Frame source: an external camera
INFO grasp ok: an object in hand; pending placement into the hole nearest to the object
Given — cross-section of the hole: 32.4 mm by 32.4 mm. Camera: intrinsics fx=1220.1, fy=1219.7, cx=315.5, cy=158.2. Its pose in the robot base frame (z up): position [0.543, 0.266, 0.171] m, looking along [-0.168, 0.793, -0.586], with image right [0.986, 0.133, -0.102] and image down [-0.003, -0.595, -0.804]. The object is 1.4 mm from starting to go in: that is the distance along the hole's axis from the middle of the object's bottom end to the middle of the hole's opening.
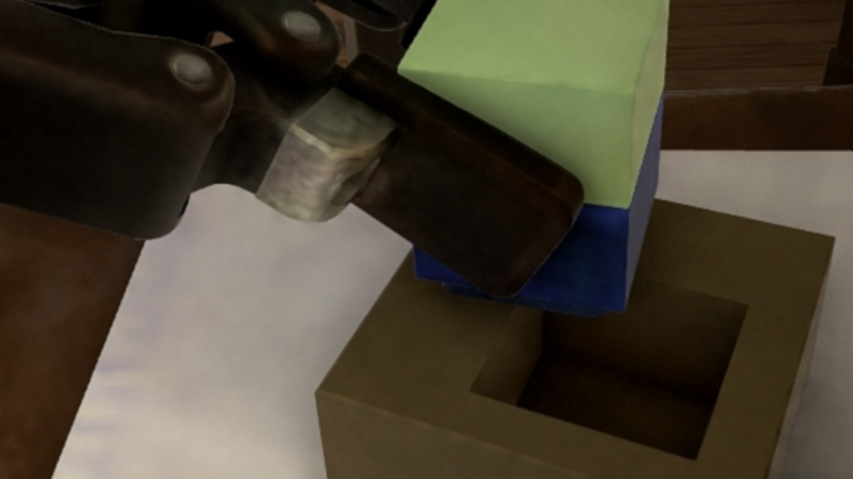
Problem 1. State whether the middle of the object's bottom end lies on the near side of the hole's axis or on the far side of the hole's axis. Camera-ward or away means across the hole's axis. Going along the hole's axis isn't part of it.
Far side
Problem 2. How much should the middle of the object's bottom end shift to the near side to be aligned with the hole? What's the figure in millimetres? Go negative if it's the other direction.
18.9
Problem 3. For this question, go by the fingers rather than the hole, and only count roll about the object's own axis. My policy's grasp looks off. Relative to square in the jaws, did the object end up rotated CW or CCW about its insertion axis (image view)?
CCW
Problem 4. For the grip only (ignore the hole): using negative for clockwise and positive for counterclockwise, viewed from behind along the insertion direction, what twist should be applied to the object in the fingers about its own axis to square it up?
-6°
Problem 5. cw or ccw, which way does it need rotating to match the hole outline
cw
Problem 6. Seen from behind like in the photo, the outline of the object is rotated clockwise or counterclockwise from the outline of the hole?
counterclockwise
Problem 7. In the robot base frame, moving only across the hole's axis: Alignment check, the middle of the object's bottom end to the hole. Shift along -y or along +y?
-y
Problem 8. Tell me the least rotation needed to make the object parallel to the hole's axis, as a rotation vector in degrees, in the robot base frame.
[1, 1, 0]
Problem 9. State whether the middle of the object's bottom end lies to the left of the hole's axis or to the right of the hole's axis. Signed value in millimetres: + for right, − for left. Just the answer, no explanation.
-11.3
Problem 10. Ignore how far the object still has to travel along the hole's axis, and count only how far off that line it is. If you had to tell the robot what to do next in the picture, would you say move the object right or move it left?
I'd say move it right.
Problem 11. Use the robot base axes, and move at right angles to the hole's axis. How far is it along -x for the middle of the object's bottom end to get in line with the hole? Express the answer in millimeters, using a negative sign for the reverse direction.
-10.2
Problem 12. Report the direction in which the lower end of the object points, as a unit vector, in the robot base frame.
[0.01, -0.01, -1.00]
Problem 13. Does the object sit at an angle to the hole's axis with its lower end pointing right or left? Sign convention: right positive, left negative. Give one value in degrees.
1
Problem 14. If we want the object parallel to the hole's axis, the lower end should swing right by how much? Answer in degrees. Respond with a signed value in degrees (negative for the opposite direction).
-1
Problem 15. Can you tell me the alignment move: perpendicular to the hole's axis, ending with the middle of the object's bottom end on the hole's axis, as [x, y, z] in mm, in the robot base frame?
[10.2, -19.5, 0.0]
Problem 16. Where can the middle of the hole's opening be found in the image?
(612, 347)
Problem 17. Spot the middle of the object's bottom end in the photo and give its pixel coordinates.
(540, 252)
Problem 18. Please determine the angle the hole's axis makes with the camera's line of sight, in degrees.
45°
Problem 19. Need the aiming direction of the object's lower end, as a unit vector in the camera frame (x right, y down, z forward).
[0.11, 0.81, 0.58]
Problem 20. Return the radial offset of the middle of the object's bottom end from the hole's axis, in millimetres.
22.0 mm
